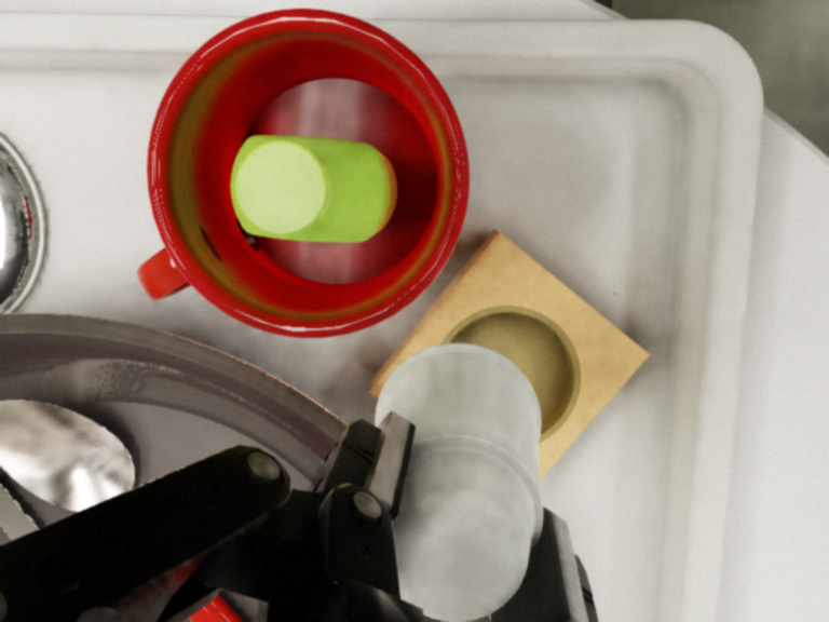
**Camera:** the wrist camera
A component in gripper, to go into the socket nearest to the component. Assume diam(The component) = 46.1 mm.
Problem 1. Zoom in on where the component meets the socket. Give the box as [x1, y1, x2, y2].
[220, 142, 700, 622]
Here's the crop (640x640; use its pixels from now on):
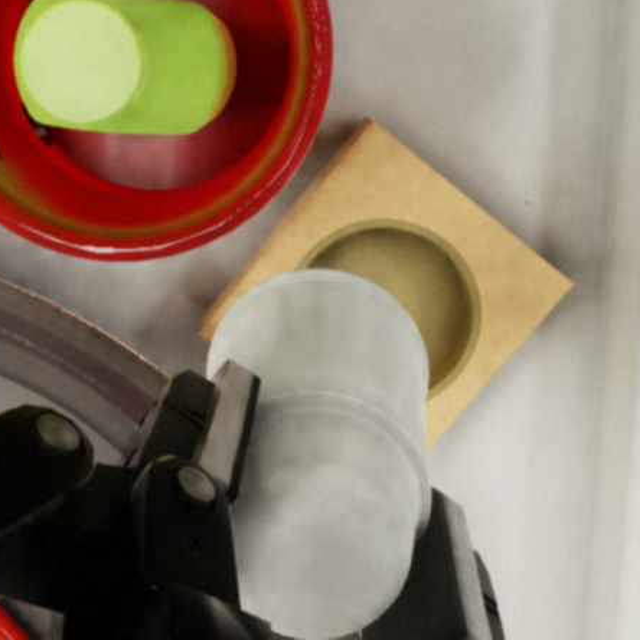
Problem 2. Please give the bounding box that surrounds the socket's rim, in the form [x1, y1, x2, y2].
[291, 228, 472, 403]
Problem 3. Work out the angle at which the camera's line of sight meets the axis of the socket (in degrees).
16
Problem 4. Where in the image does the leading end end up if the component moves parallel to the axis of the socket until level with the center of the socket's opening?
[306, 299]
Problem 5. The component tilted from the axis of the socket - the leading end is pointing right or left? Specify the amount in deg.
3° right
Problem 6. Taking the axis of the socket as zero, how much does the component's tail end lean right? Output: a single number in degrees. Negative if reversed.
-3
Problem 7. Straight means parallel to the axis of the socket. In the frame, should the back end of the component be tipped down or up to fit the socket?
up
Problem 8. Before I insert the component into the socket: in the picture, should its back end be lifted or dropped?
Lifted
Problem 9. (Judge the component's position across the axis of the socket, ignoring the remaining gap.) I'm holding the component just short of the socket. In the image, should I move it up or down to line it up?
down
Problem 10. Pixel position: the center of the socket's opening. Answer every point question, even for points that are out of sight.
[381, 317]
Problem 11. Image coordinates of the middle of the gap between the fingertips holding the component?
[308, 469]
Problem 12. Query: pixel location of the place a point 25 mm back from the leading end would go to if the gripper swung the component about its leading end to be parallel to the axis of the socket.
[323, 412]
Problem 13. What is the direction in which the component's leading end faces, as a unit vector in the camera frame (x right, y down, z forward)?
[0.07, -0.26, 0.96]
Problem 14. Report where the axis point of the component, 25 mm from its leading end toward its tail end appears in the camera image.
[315, 425]
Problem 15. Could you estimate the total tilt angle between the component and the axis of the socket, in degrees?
7
